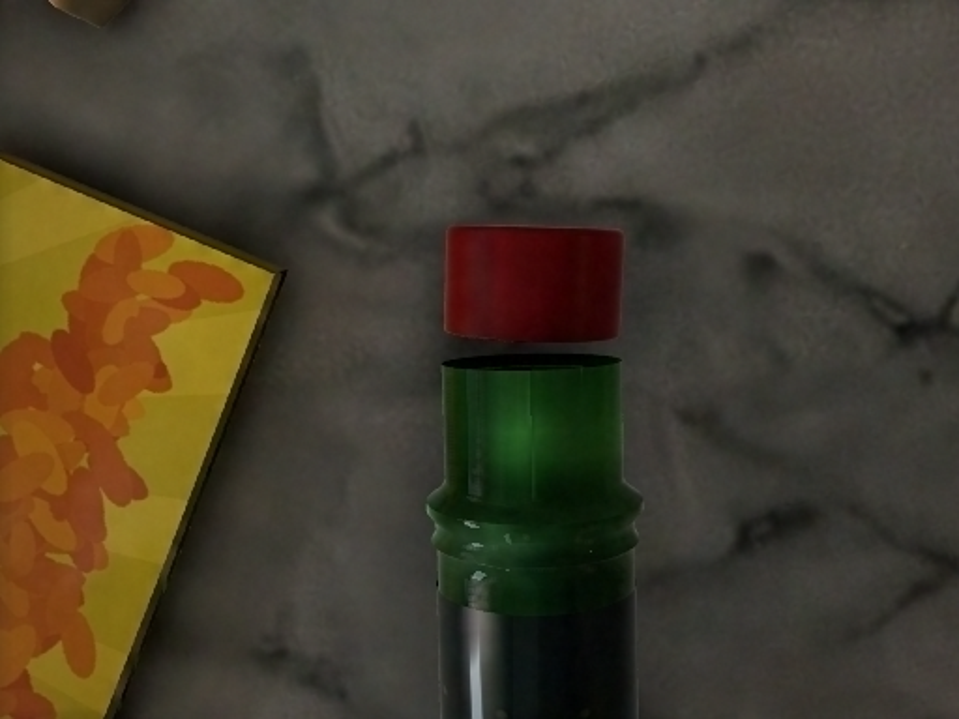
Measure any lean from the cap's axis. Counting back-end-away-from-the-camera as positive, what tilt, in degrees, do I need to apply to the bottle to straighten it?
2.7 degrees
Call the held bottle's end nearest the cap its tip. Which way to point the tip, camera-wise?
Toward the camera.
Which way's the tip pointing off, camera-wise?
Away from the camera.
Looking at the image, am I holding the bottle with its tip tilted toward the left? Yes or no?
Yes
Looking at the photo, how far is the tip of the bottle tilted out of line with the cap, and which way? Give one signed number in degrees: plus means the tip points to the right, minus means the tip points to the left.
-3.2°
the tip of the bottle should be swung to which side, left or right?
right
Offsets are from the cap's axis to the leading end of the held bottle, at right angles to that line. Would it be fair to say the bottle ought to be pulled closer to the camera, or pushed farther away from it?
pushed
